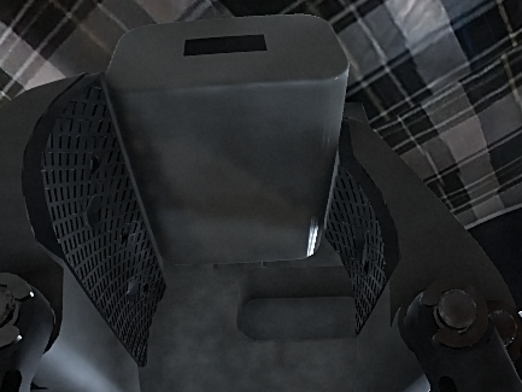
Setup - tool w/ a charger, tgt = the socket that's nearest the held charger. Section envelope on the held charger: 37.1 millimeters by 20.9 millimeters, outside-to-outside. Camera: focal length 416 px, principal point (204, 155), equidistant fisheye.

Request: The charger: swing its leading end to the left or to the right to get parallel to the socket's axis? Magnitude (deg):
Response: Right, 1°
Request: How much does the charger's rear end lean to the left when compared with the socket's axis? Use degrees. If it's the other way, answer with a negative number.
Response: -1
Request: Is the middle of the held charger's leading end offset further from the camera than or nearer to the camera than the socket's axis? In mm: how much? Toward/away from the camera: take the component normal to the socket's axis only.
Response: Further, 7.5 mm
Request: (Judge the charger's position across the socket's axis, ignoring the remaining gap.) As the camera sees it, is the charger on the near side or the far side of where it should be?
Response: the far side
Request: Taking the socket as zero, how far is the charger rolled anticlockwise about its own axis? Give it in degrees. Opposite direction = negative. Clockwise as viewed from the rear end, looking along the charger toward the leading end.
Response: 4
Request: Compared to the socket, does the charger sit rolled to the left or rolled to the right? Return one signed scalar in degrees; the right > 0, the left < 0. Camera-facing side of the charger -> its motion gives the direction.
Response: 4
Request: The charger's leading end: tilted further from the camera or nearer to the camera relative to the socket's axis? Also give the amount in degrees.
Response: Further, 2°
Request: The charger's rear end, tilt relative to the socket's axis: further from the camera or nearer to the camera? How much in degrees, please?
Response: Nearer, 2°
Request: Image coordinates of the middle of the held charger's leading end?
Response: (240, 260)
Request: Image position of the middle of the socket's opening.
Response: (309, 301)
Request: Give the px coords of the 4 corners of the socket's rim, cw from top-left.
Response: (239, 268), (372, 264), (383, 335), (235, 340)
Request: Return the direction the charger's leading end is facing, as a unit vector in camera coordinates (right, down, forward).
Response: [0.10, 0.71, 0.69]
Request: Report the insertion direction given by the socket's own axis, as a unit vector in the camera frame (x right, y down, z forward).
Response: [0.11, 0.74, 0.67]
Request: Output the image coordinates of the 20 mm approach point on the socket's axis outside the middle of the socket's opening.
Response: (316, 262)
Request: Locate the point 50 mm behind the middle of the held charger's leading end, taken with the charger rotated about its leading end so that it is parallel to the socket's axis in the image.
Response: (225, 106)
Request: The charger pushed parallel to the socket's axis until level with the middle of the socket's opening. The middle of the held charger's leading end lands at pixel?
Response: (241, 276)
